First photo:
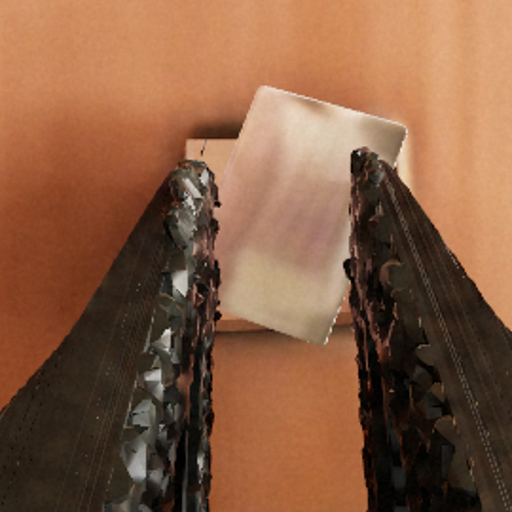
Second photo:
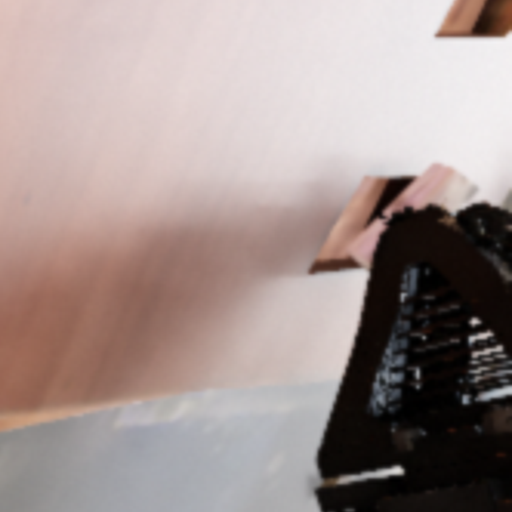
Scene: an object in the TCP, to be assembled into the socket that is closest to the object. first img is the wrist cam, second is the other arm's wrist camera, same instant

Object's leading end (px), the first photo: [290, 207]
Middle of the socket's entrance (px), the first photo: [290, 232]
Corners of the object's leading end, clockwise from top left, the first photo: [256, 71], [401, 124], [321, 332], [182, 284]
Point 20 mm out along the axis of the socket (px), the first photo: [295, 250]
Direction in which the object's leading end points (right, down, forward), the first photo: [0.01, -0.06, 1.00]
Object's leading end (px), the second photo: [400, 215]
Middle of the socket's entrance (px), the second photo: [369, 223]
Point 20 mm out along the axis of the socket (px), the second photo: [442, 243]
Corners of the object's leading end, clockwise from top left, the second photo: [437, 154], [460, 180], [367, 272], [342, 251]
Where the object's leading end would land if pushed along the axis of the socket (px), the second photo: [376, 209]
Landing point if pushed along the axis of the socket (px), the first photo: [288, 204]
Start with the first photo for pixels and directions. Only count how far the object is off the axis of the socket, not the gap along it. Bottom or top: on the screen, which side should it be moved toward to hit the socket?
bottom
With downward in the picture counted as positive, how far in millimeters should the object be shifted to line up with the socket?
+4 mm
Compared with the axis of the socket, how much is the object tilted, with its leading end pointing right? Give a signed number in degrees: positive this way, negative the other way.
1
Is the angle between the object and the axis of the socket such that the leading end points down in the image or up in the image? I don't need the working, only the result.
Up
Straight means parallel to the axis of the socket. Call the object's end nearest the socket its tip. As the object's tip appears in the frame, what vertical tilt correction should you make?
Tip tilted down
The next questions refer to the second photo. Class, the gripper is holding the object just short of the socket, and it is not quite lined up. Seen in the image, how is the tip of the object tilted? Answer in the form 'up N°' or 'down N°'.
up 7°
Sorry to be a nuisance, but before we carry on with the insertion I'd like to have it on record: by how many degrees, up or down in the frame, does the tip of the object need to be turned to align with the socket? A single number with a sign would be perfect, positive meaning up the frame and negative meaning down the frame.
-7°
